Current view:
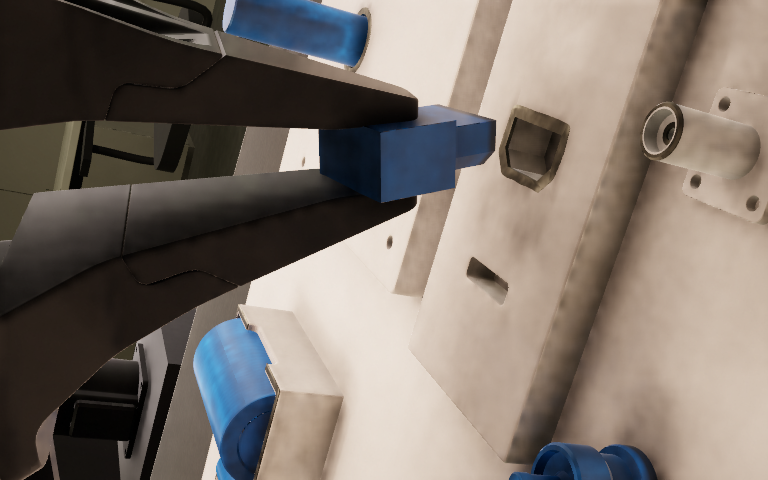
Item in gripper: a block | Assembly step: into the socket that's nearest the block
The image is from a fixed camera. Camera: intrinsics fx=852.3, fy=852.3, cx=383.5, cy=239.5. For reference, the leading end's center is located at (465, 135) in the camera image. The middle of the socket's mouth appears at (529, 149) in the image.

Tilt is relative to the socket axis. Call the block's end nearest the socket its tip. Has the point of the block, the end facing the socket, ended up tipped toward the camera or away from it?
Away from it
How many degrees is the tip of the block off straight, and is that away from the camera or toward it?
12°, away from the camera
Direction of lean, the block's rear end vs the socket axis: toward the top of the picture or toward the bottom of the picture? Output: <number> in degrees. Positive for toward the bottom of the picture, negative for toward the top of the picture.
18
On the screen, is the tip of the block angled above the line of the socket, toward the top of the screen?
Yes
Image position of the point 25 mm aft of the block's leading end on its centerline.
(350, 154)
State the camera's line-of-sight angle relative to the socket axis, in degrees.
59°
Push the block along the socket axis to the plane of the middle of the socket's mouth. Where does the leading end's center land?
(530, 150)
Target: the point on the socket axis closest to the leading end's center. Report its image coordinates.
(464, 133)
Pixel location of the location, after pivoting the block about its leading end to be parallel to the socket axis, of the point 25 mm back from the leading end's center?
(341, 104)
